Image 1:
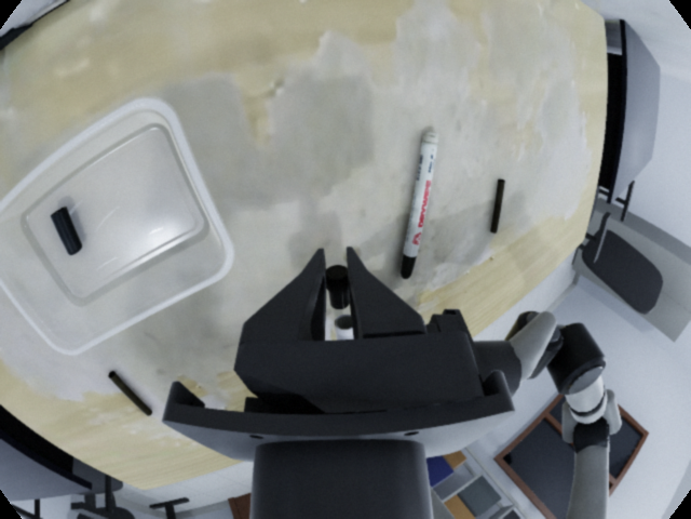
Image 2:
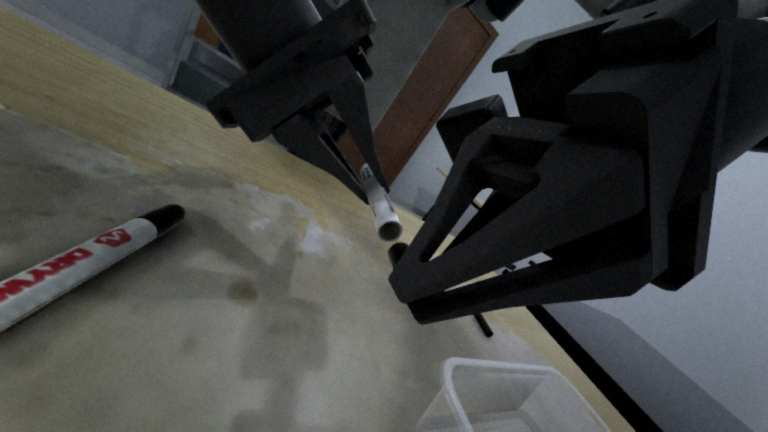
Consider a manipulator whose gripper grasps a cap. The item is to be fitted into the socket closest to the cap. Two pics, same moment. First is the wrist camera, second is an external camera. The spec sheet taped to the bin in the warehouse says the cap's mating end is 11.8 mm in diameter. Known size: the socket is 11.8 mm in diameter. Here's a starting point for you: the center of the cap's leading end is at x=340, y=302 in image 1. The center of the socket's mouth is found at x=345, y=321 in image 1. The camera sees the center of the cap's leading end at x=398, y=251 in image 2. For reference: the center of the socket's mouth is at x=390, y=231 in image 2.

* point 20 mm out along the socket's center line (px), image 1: x=343, y=297
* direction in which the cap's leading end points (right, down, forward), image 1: [0.06, 0.80, 0.59]
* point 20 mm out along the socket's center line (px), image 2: x=398, y=253
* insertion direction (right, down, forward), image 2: [-0.17, -0.47, 0.86]
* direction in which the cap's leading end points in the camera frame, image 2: [-0.22, -0.44, 0.87]
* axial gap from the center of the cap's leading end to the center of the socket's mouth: 16 mm
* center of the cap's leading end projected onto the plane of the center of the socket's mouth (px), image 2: x=392, y=234
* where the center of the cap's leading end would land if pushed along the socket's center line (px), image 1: x=342, y=322
